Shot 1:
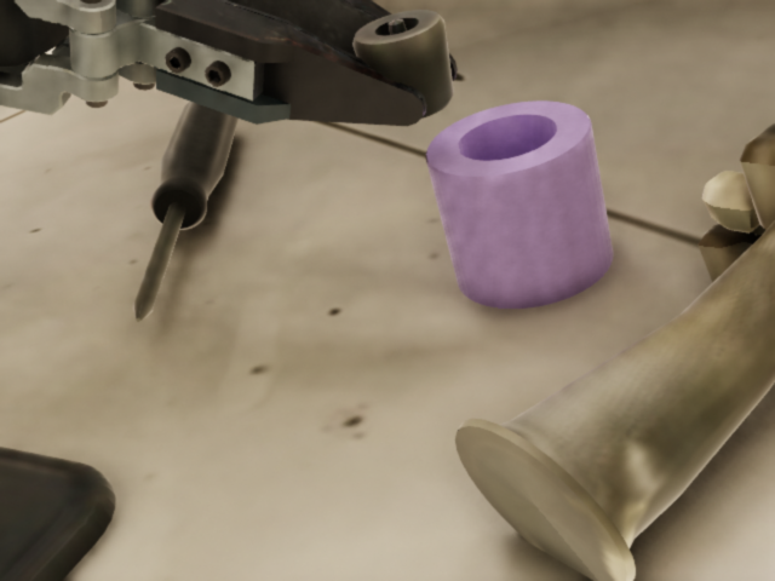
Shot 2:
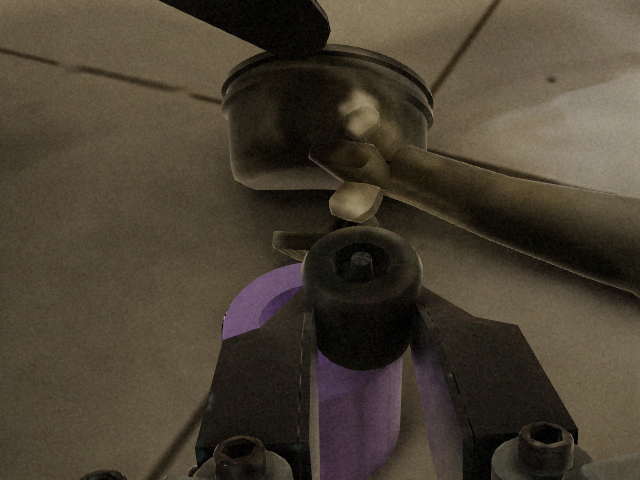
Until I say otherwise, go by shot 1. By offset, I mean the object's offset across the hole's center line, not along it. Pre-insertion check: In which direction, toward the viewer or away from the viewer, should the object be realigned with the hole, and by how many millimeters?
Away from the viewer, 1.8 mm
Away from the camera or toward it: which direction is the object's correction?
Away from the camera.
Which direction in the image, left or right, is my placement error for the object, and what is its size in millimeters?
Left, 18.4 mm
